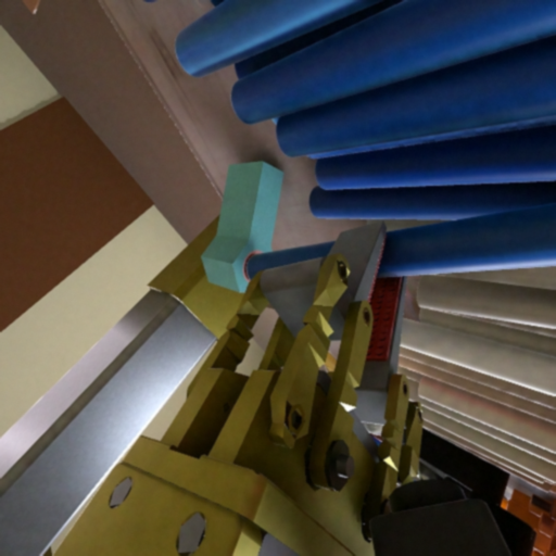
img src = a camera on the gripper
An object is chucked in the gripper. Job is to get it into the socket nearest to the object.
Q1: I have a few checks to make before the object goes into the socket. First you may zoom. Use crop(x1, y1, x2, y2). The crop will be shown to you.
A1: crop(190, 210, 300, 320)
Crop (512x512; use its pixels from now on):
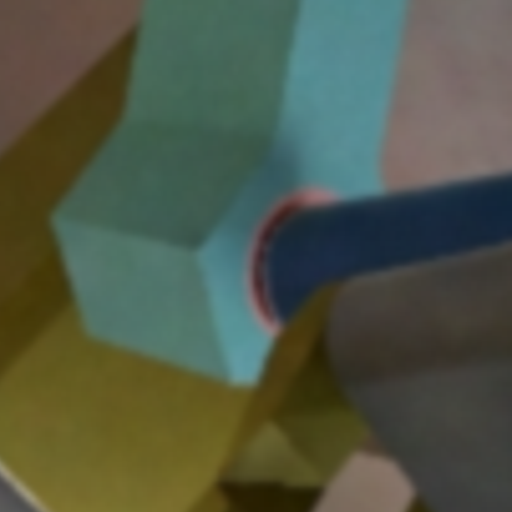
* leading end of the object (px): (314, 278)
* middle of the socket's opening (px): (307, 266)
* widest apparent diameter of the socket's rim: 141 px
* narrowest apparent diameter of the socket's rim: 103 px
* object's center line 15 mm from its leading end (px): (381, 270)
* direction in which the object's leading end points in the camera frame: [-0.72, 0.06, 0.69]
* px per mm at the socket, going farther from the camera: 4.3
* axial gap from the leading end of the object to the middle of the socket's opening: 9.8 mm
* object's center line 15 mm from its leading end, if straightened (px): (382, 294)
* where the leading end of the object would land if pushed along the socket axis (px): (273, 268)

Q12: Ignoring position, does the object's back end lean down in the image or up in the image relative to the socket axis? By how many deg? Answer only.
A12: up, 13.4 deg

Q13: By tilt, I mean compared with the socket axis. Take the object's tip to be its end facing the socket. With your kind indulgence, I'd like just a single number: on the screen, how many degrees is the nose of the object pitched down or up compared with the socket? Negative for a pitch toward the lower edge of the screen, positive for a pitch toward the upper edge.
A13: -13.4°

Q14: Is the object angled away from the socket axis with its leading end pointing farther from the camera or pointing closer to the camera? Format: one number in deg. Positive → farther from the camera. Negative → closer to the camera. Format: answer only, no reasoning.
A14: 3.2

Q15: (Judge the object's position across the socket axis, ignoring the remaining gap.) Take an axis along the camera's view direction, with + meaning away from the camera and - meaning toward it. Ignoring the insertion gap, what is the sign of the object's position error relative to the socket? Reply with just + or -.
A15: -
